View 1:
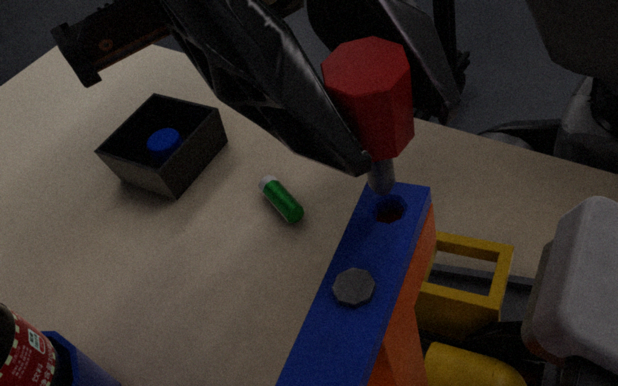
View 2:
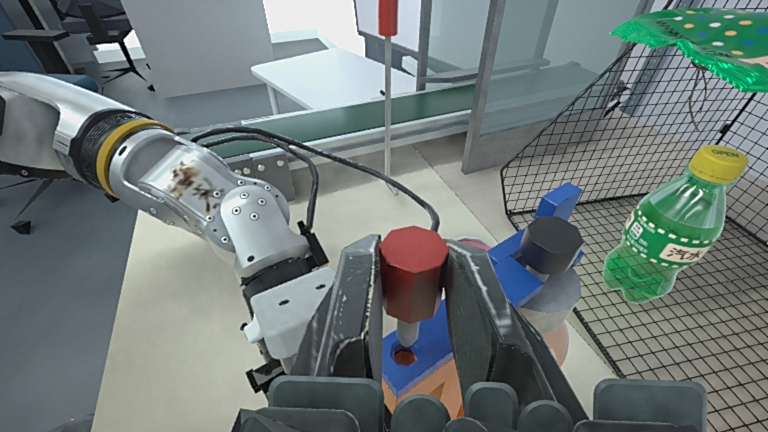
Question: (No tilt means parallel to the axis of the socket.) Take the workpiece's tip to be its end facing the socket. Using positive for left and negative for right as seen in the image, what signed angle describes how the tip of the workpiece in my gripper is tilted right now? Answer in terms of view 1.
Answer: 2°
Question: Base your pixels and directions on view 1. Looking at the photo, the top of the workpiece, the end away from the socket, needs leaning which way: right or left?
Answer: left
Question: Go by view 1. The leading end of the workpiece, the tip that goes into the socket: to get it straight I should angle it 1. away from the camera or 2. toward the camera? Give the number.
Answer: 2
